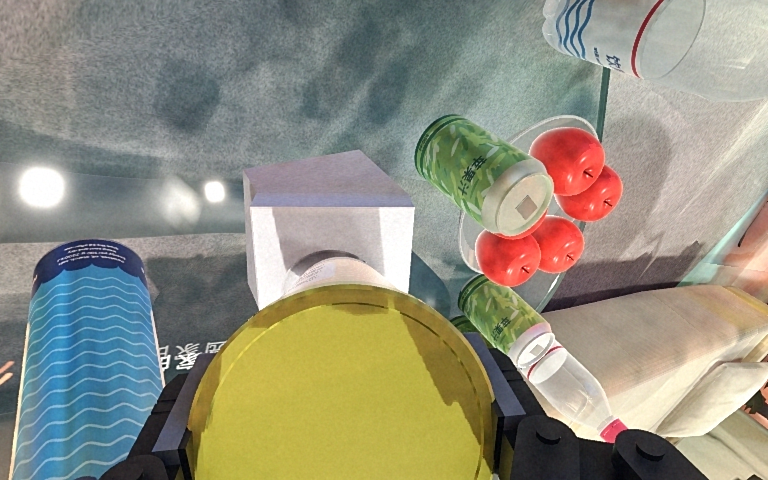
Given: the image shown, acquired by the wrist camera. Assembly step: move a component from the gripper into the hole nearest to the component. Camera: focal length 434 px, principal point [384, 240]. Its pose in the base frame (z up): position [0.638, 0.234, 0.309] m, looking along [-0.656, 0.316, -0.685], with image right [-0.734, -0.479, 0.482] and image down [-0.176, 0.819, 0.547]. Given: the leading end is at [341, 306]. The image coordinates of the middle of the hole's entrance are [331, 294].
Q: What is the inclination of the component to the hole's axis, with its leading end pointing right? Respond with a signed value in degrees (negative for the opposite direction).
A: 0.4

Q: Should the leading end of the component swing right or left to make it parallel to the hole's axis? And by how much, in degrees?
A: 0.4° left

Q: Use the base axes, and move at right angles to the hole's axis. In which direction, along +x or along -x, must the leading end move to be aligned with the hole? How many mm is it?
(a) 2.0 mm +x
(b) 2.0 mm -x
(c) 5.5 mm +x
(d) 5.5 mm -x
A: c

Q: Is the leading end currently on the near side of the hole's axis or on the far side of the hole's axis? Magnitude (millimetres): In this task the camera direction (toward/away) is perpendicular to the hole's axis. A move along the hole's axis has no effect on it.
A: 0.1 mm to the far side

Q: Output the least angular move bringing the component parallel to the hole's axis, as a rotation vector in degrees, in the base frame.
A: [-19, -11, 9]

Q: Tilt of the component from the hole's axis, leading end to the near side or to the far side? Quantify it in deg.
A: 24.4° to the far side

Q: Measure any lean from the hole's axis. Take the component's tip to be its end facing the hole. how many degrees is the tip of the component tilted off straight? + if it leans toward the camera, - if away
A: -24.4°

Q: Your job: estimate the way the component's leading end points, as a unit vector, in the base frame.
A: [-0.57, 0.36, -0.73]

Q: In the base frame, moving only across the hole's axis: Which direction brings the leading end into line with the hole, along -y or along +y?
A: +y

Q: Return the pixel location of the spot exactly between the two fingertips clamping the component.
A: [344, 368]

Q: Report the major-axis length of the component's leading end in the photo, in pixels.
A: 100

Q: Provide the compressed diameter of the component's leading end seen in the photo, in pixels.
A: 98

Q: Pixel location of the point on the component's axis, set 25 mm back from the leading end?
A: [341, 312]

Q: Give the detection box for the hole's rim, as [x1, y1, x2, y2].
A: [280, 249, 380, 335]

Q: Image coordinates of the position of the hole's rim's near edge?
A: [329, 249]

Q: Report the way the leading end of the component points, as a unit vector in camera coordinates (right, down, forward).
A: [-0.11, 0.00, 0.99]

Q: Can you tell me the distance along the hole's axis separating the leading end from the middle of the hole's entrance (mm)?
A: 15.5

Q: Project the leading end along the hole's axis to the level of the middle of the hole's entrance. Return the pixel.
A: [340, 294]

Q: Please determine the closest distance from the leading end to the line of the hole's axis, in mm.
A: 6.8
